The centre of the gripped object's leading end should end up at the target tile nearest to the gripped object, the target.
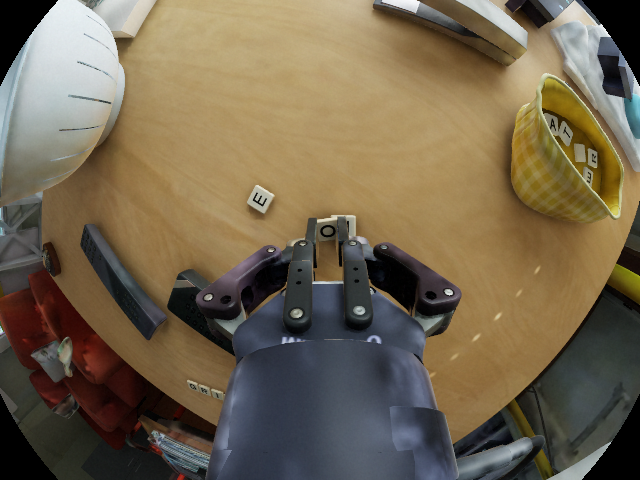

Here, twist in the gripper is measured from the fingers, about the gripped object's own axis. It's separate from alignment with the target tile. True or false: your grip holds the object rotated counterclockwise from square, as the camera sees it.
True
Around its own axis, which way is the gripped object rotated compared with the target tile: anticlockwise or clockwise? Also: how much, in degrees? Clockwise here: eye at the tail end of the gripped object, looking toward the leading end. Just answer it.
Anticlockwise, 7.1°
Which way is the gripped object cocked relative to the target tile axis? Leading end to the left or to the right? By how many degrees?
Hard to tell from this view: somewhere between 25.0° left and 20.0° right. A closer look or another angle would help.
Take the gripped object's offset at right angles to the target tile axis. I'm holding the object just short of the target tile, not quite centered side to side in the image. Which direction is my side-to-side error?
Leftward.
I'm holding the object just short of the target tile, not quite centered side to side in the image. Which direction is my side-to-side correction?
Rightward.
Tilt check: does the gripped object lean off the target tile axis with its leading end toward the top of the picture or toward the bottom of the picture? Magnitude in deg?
Can't tell exactly from this view: probably between 25.0° up and 21.0° down. I'd look again from closer, or from another side.
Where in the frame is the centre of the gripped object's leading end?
(327, 228)
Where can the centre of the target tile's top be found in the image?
(343, 227)
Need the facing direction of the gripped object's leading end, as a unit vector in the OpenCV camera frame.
[0.02, -0.53, 0.85]
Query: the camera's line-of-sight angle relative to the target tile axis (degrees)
12.5°
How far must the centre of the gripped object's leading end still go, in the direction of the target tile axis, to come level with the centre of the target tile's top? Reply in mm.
Can't tell exactly from nearly end-on: about 0 to 17 mm. A side view would help.
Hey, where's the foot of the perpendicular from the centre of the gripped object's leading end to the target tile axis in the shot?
(343, 228)
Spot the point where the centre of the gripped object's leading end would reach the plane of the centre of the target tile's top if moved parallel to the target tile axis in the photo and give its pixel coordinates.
(328, 227)
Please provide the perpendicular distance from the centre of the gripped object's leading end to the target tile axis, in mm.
12.4 mm
